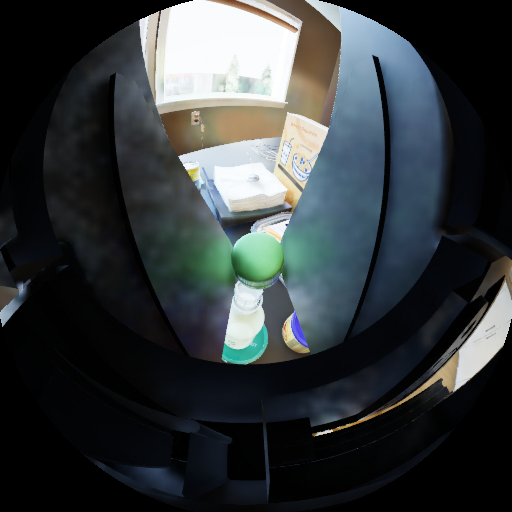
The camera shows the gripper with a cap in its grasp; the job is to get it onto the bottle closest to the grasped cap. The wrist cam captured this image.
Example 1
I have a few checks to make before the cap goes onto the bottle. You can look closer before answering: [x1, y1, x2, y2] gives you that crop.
[170, 190, 310, 330]
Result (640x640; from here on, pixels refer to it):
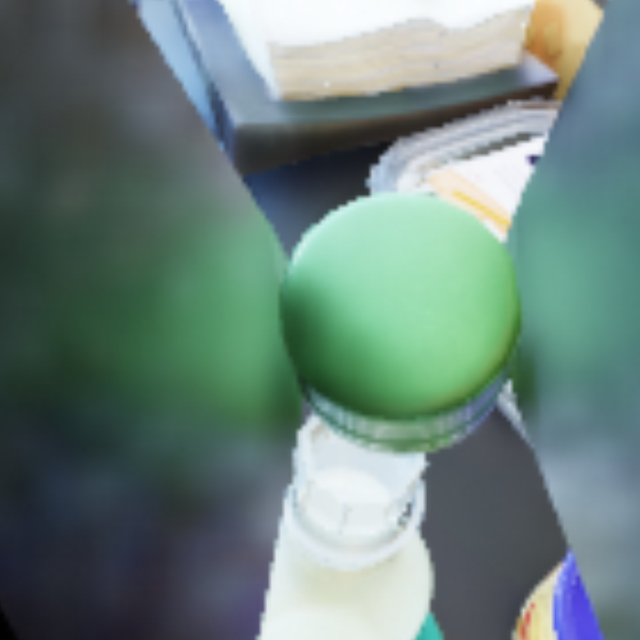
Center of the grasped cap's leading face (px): [402, 349]
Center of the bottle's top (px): [362, 447]
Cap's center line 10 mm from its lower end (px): [401, 320]
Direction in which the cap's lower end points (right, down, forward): [0.02, 0.36, 0.93]
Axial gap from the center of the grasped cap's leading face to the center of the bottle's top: 36.6 mm
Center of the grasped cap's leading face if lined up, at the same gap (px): [396, 310]
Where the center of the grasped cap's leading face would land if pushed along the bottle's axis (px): [365, 479]
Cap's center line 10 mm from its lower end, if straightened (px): [416, 297]

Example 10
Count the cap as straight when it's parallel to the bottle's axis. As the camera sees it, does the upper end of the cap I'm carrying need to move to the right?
Yes

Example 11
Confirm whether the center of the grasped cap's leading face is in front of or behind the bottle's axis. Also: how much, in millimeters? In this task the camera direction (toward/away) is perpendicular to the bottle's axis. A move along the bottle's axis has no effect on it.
5.4 mm in front

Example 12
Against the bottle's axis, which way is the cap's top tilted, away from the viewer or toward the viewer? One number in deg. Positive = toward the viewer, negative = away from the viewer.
18

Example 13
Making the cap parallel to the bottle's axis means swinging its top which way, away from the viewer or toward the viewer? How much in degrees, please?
18° away
